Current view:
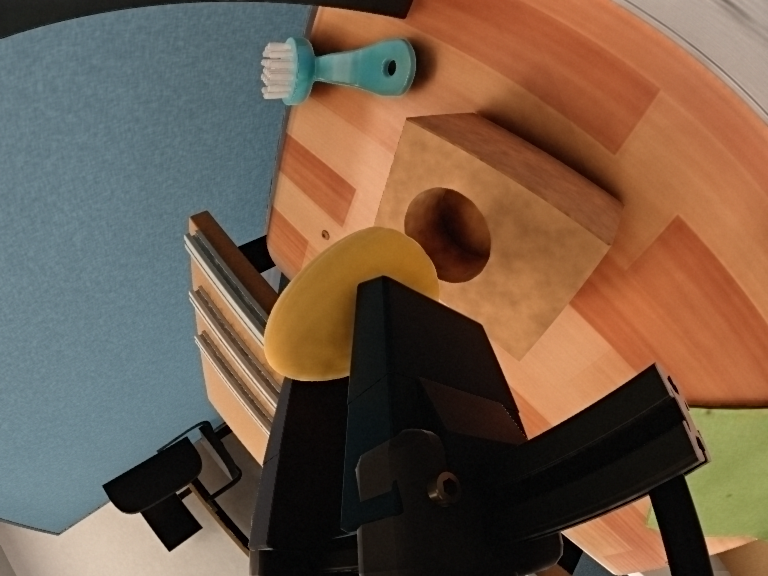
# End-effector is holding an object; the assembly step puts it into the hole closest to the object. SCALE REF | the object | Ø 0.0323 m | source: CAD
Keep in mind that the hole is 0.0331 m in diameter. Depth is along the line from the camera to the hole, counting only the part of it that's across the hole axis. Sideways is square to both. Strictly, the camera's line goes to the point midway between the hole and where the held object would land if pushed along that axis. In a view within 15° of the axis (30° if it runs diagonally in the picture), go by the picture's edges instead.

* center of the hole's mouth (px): [444, 236]
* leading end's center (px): [384, 285]
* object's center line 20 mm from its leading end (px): [342, 313]
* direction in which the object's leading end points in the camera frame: [0.47, -0.32, 0.82]
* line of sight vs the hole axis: 36 deg
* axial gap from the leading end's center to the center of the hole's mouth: 32 mm
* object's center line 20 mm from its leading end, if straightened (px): [330, 319]
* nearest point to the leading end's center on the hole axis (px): [382, 274]
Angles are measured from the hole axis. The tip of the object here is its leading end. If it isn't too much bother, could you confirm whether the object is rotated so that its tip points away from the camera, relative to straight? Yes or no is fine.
Yes
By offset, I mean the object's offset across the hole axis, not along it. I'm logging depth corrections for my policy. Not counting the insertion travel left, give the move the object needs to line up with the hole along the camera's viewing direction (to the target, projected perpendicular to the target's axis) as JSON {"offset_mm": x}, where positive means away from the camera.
{"offset_mm": -2}
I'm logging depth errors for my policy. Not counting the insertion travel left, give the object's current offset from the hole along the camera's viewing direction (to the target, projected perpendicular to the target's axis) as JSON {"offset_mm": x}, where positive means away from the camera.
{"offset_mm": 2}
